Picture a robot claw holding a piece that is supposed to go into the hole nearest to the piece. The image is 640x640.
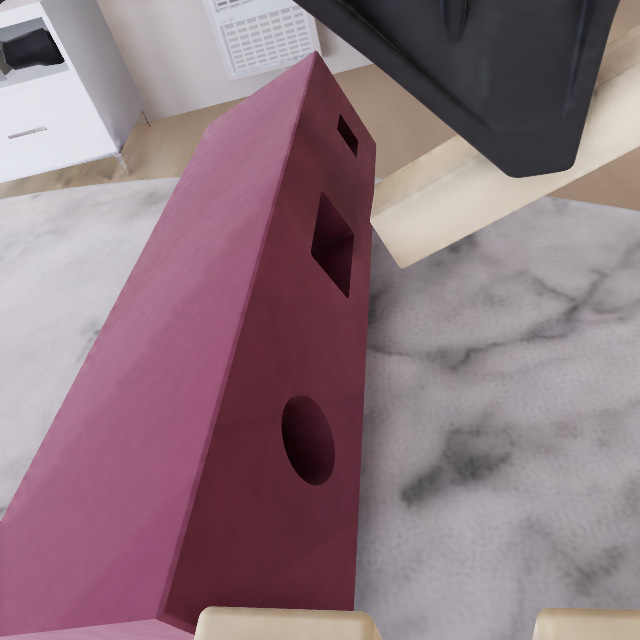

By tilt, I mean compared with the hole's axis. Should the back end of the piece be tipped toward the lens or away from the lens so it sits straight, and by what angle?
Toward the lens, 4.2°

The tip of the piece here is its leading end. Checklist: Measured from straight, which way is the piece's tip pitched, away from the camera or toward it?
The tip is pitched 4.2° toward the camera.

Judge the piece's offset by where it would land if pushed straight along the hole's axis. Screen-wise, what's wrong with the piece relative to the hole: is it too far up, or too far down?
It's too far down on the screen.

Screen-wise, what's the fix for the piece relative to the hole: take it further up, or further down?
Take it further up on the screen.

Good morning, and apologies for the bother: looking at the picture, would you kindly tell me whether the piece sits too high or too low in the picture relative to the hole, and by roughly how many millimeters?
Too low, by 1.6 mm

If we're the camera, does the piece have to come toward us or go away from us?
toward us

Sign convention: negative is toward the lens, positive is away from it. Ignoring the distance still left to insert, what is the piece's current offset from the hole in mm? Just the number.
1.0

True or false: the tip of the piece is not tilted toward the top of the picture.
True
